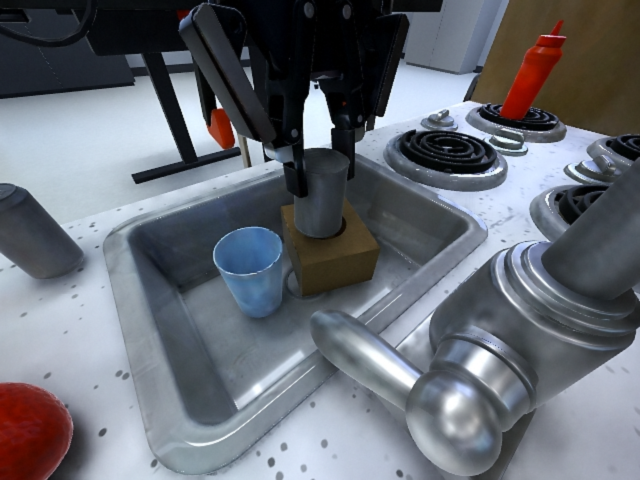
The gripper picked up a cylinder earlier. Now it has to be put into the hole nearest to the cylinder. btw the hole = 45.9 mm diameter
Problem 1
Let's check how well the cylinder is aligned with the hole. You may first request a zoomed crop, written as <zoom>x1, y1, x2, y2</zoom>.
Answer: <zoom>270, 130, 420, 280</zoom>
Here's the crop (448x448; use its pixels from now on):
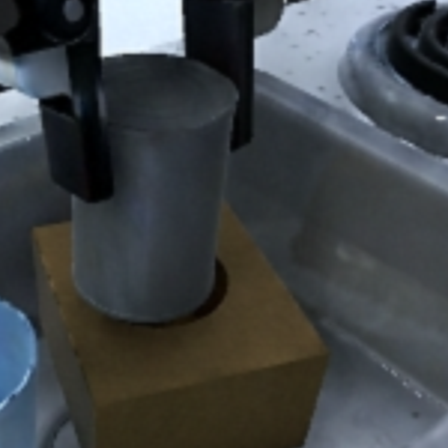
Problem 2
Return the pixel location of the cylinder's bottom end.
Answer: (143, 274)
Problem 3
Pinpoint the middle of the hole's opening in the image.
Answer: (156, 277)
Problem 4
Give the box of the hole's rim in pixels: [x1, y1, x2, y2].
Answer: [84, 234, 228, 327]
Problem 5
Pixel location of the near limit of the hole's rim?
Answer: (155, 327)
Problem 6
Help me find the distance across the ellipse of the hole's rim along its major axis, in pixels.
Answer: 144
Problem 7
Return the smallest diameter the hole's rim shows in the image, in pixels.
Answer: 92
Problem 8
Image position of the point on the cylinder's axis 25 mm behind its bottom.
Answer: (146, 206)
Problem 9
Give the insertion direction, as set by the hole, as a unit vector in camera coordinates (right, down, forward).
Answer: [-0.03, 0.72, 0.69]
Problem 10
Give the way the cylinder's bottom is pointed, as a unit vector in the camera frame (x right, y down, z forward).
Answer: [-0.04, 0.72, 0.69]
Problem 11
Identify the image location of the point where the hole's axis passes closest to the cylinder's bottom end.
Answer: (157, 263)
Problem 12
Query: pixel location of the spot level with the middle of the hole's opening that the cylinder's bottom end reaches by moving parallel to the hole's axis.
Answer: (143, 289)
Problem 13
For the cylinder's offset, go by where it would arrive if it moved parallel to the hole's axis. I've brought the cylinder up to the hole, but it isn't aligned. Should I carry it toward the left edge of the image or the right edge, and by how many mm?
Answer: The right edge, 4.1 mm
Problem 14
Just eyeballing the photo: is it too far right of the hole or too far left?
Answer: It's too far left.
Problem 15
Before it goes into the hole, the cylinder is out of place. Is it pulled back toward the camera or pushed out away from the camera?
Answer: Pulled back
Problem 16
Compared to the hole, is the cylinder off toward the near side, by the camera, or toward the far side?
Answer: Toward the near side, 5.8 mm.
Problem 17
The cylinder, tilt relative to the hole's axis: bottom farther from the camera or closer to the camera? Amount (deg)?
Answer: 0.1° farther
